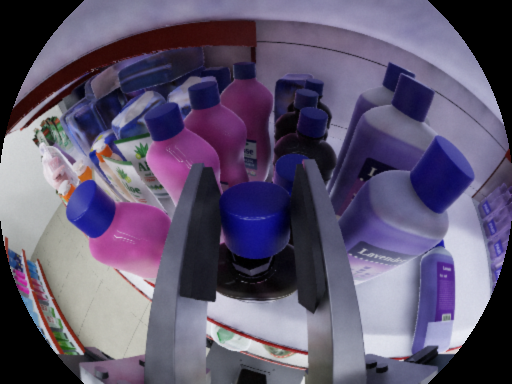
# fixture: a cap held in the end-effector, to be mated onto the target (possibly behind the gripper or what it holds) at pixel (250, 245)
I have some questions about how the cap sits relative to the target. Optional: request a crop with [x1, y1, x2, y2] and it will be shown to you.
[160, 160, 300, 300]
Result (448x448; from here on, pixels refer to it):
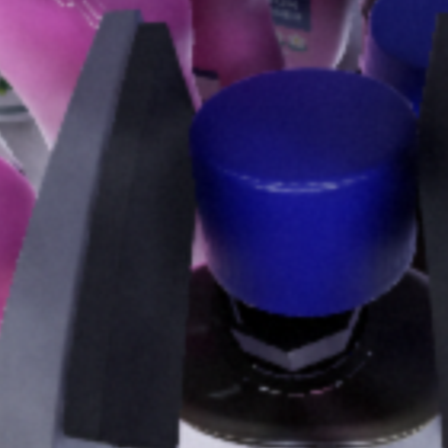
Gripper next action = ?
Swing the cap's tail end 23 degrees to the near side, pivoting on its lower end. Shift the cap 3 mm left and 2 mm to the near side. Then slide it straight on.
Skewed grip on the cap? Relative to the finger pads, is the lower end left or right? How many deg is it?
0 degrees
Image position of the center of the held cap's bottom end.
(309, 235)
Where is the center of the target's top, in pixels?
(289, 275)
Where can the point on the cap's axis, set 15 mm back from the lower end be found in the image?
(304, 143)
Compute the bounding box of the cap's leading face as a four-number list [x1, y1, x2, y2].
[204, 173, 415, 317]
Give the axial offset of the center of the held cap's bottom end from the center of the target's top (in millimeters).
9 mm
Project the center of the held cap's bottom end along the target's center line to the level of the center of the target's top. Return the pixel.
(310, 260)
